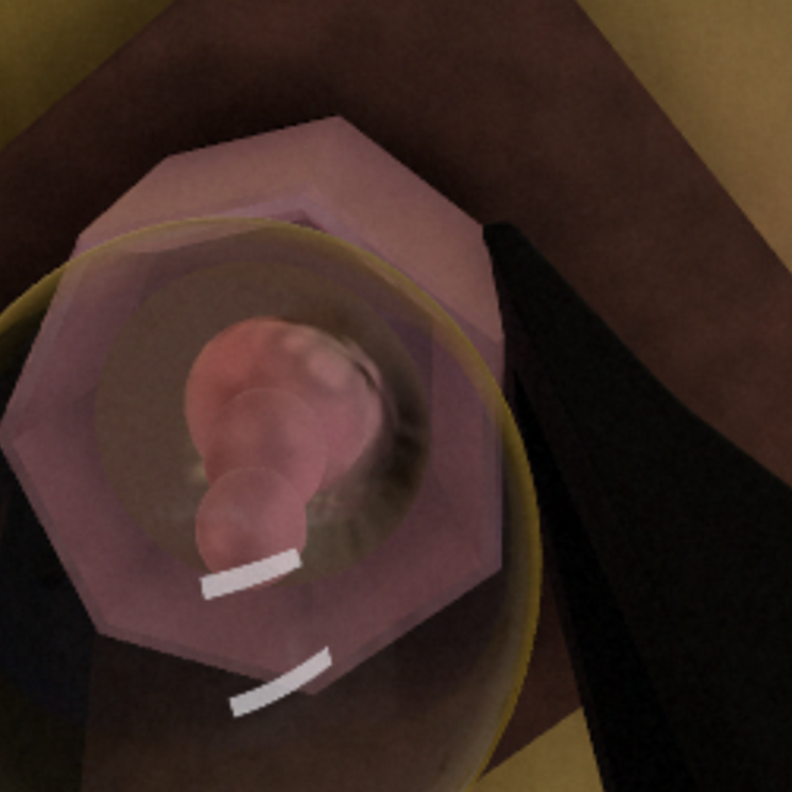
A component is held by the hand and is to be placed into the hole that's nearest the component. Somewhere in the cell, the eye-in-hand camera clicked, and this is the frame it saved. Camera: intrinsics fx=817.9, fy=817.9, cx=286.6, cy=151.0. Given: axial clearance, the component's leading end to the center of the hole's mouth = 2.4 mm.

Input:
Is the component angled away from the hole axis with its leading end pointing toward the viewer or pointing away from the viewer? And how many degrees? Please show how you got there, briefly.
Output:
If it were straight, the component would be seen about 18° from end-on
It's seen about 18° from end-on
Its back end leans 18 - 18 = 0°
Answer: 0°
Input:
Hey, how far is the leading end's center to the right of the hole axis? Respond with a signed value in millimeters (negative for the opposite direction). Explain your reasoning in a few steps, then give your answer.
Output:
Leading end at [297, 312], hole at [290, 324]
Gap along the axis ≈ 2.4 mm
Pushed straight in, it lands at [297, 306]
Its miss has a component of 6.0 px to the right
Scale that way ≈ 7.96 px/mm
Offset = 6.0 / 7.96 = 0.8 mm
Answer: 0.8
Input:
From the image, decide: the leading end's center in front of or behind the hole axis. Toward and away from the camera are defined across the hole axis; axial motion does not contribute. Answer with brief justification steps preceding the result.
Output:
Leading end at [297, 312], hole at [290, 324]
Gap along the axis ≈ 2.4 mm
Pushed straight in, it lands at [297, 306]
Its miss has a component of 18.7 px toward the viewer
Scale that way ≈ 7.72 px/mm
Offset = 18.7 / 7.72 = 2.4 mm
Answer: in front
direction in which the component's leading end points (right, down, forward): [0.12, -0.11, 0.99]
